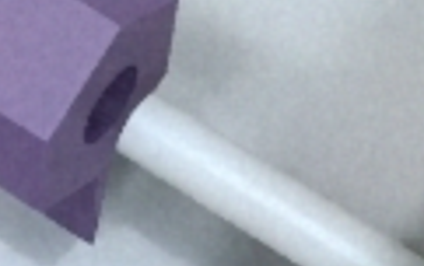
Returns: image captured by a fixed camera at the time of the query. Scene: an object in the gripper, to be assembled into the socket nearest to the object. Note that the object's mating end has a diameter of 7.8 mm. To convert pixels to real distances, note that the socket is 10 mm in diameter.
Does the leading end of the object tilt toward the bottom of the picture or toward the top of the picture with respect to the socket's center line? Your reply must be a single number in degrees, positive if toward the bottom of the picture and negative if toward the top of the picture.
-1
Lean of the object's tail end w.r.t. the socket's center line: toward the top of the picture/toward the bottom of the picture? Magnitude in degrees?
Down, 1°
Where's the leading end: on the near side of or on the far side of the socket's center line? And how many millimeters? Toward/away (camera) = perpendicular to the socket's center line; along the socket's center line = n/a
Far side, 1.6 mm
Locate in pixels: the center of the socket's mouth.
[111, 104]
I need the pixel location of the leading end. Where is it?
[136, 121]
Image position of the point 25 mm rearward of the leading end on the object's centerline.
[330, 246]
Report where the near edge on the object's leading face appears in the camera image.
[129, 117]
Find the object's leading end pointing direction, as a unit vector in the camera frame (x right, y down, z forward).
[-0.83, -0.52, 0.19]
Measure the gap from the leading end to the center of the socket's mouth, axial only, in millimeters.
3.0 mm
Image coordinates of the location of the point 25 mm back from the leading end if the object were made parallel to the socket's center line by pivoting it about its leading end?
[331, 243]
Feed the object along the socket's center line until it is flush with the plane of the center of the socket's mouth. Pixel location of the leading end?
[114, 107]
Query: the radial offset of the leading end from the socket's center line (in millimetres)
1.6 mm
